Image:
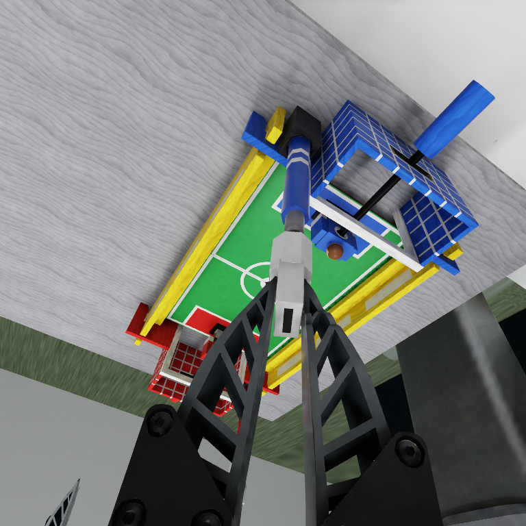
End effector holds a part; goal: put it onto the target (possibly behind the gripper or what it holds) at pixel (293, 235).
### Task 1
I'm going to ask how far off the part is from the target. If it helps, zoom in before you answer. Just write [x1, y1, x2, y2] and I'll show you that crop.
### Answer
[240, 220, 340, 320]
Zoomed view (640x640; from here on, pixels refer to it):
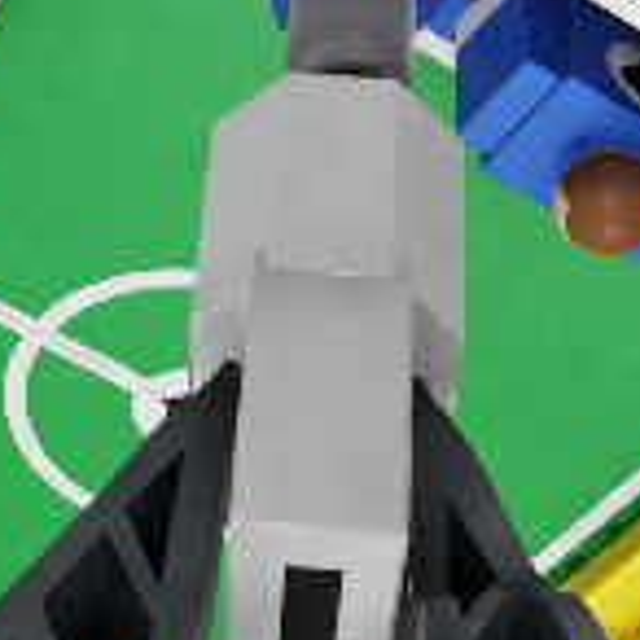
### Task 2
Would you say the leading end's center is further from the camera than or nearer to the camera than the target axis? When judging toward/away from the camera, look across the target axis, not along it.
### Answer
further
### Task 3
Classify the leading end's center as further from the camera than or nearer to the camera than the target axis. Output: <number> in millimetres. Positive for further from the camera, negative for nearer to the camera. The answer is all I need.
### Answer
4.0
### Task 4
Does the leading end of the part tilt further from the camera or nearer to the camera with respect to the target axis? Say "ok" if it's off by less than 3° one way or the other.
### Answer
nearer
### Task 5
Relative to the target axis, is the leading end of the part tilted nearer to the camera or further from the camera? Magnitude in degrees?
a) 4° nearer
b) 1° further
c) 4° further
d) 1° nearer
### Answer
a
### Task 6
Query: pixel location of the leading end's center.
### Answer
[335, 168]
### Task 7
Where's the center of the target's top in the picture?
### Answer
[347, 97]
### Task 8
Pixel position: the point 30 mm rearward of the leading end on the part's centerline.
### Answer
[313, 530]
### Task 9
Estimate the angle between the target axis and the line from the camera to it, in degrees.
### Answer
36°
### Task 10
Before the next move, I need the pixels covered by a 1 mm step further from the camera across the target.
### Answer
12.5
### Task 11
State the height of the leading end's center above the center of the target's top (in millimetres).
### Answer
2.4 mm
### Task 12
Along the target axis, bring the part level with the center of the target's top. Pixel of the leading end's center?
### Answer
[336, 145]
